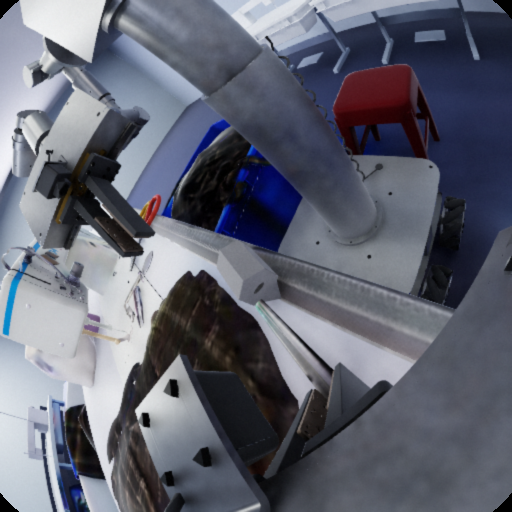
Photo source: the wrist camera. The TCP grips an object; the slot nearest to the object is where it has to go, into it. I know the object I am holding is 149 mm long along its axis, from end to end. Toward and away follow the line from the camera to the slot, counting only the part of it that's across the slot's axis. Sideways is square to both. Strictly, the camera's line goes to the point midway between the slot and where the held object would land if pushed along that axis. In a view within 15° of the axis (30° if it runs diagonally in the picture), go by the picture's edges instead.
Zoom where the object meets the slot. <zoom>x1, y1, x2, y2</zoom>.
<zoom>200, 250, 300, 350</zoom>
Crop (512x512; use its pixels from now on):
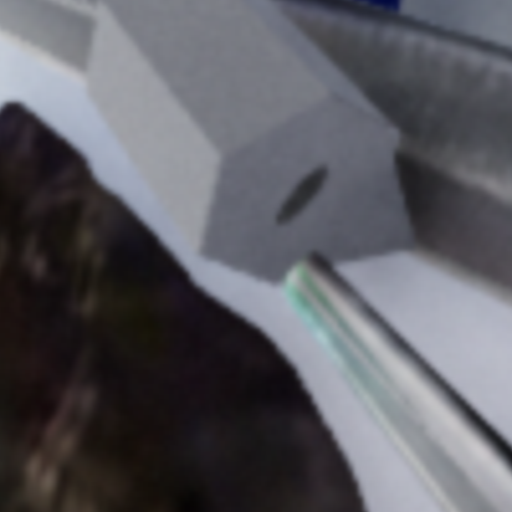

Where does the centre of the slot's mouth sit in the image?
(302, 195)

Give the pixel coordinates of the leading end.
(295, 267)

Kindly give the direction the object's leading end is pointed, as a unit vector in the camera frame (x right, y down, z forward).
[-0.52, -0.51, 0.69]

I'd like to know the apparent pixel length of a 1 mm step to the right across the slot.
7.0

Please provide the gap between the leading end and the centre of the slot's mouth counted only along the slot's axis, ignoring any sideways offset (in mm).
7

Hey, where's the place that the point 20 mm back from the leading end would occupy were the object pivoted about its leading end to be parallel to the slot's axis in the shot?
(370, 362)

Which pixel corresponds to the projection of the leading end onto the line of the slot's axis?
(328, 226)

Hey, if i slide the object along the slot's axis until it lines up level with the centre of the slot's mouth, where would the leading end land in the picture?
(271, 236)

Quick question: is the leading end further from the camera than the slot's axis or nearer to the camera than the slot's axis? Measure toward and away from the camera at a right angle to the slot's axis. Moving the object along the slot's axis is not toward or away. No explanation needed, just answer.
Further

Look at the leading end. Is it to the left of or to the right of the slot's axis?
Left

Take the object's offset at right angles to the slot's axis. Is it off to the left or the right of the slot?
left

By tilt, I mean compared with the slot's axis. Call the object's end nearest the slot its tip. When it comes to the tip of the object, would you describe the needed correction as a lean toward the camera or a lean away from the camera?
Away

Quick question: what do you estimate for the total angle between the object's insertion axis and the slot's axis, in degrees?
3
